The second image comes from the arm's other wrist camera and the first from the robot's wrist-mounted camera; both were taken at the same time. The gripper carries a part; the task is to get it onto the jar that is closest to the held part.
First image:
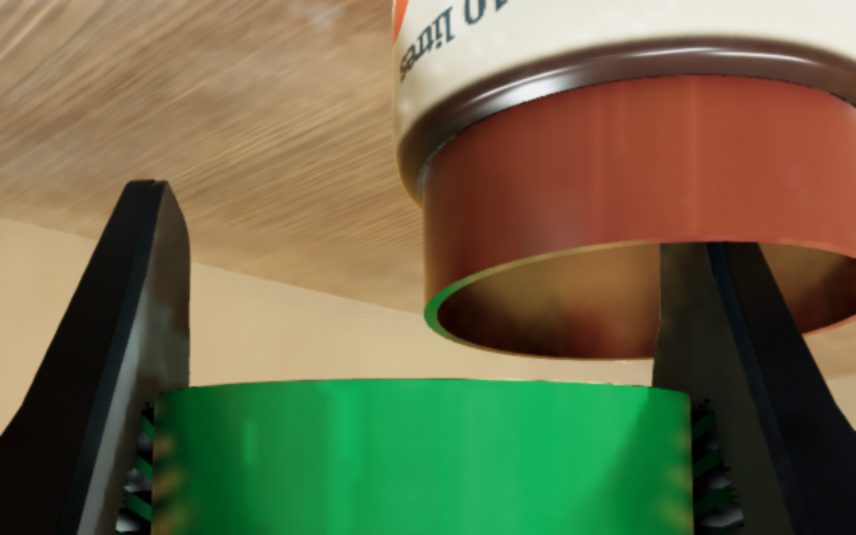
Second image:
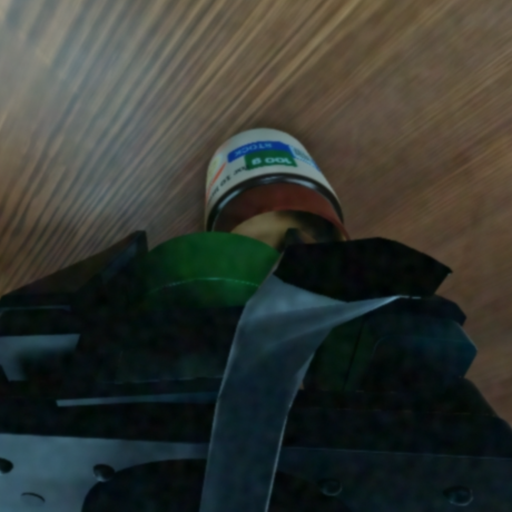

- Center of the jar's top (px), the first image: (651, 312)
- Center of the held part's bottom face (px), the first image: (422, 399)
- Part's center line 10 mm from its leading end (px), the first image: (422, 477)
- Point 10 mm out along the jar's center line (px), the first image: (657, 388)
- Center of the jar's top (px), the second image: (281, 262)
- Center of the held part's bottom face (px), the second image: (213, 287)
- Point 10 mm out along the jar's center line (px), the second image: (285, 279)
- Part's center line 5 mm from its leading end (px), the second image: (213, 297)
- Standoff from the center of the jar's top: 10.3 mm
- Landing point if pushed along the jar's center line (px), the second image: (213, 269)
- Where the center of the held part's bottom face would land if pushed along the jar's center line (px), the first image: (421, 322)
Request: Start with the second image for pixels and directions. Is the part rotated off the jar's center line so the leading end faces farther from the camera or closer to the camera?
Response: Closer
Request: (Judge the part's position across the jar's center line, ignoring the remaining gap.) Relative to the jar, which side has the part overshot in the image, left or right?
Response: Left
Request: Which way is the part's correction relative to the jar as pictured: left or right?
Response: Right
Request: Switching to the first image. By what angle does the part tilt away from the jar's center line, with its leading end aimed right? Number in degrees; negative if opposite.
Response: 1
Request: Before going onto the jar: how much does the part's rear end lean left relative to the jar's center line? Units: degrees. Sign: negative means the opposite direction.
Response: 1
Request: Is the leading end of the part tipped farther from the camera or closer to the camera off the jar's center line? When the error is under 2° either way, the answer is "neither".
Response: Closer
